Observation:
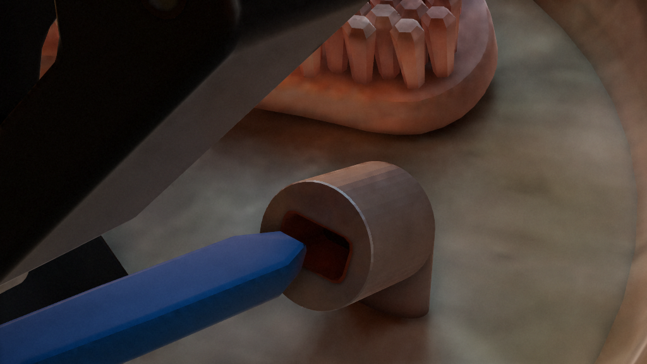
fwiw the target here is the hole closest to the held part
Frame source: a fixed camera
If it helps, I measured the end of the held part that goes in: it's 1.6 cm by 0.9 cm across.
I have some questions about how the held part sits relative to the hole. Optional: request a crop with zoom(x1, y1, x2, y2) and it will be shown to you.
zoom(100, 84, 380, 364)
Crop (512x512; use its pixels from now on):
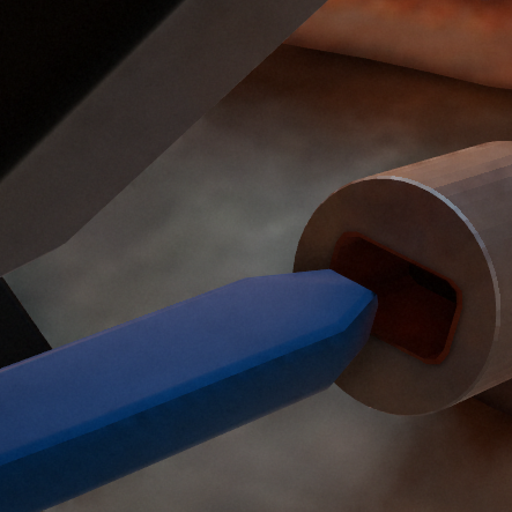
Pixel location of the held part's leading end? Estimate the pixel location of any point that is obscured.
[347, 308]
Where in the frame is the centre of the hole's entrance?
[391, 297]
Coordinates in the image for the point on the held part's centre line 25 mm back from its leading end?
[226, 357]
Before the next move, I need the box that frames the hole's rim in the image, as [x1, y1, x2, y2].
[323, 229, 462, 366]
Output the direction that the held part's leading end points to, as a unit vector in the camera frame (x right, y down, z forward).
[0.53, -0.18, 0.83]
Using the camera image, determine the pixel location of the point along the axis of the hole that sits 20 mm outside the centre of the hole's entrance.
[299, 331]
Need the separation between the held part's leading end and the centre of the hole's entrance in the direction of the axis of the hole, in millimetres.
2.6 mm
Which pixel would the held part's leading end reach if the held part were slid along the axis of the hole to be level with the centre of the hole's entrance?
[358, 304]
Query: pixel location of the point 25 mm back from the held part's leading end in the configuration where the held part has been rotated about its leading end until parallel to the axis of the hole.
[226, 353]
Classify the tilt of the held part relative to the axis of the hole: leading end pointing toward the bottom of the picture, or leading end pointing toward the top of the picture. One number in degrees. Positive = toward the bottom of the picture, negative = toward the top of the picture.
-1
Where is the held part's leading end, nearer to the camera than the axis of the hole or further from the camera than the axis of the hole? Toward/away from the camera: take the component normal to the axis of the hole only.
further
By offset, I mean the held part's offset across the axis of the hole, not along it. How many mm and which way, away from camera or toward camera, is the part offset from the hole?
5.0 mm away from the camera.
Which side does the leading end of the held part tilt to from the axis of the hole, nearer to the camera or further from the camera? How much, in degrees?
0°
